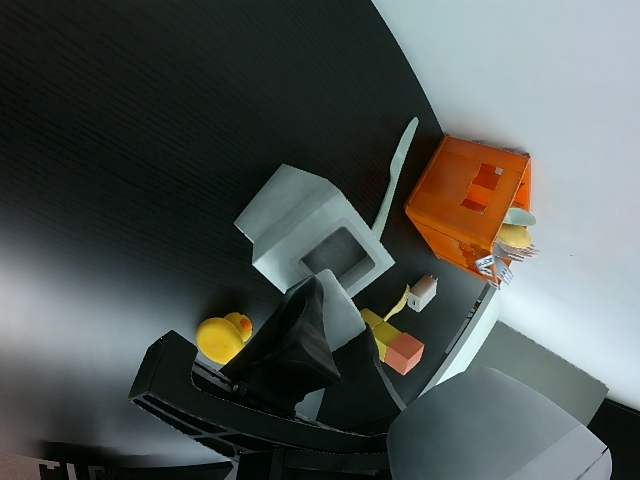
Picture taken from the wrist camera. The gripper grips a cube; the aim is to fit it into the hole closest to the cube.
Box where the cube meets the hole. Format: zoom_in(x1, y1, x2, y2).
zoom_in(220, 210, 430, 420)
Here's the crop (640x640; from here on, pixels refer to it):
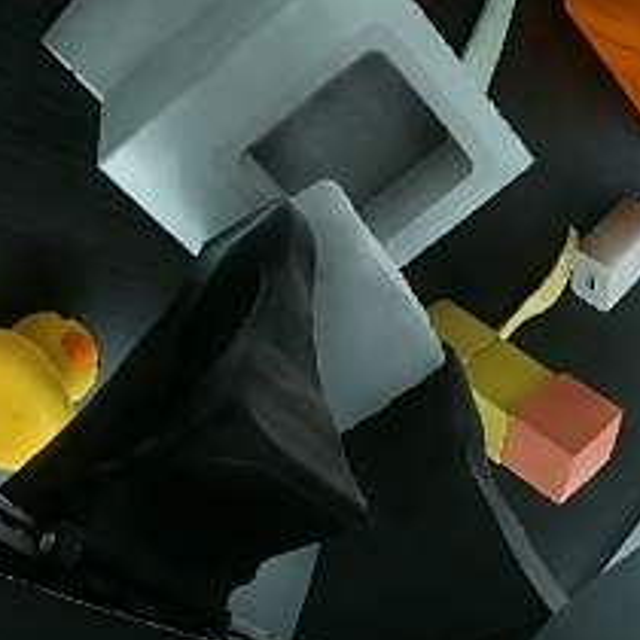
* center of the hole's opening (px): x=359, y=165
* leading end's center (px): x=301, y=275
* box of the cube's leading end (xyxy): [183, 168, 409, 372]
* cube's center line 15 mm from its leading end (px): x=319, y=317
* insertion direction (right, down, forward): [-0.18, -0.37, 0.91]
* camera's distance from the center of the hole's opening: 17.3 cm
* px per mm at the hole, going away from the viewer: 4.4
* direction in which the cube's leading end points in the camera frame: [-0.23, -0.32, 0.92]
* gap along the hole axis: 8 mm
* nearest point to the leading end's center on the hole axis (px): x=369, y=184
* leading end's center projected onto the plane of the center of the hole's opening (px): x=294, y=253
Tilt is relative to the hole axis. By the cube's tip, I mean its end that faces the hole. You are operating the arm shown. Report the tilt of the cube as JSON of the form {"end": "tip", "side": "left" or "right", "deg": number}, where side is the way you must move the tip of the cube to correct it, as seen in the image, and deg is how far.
{"end": "tip", "side": "right", "deg": 4}
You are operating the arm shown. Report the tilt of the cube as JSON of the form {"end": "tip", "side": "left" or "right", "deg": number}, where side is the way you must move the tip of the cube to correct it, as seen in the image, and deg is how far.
{"end": "tip", "side": "right", "deg": 4}
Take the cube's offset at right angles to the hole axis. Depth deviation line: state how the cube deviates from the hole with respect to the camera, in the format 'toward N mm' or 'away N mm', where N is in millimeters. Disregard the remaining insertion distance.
away 13 mm
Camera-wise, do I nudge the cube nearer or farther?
nearer
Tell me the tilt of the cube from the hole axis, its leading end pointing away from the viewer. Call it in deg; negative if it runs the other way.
2
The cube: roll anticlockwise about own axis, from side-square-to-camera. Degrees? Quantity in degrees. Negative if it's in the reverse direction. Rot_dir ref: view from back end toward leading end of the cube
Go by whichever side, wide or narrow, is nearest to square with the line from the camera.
12
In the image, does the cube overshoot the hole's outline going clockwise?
Yes.
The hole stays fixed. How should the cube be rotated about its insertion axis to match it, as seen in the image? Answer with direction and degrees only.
counterclockwise 7 degrees
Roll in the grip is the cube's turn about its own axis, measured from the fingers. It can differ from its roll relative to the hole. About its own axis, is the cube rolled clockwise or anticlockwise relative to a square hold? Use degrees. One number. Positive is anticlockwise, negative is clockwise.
-9
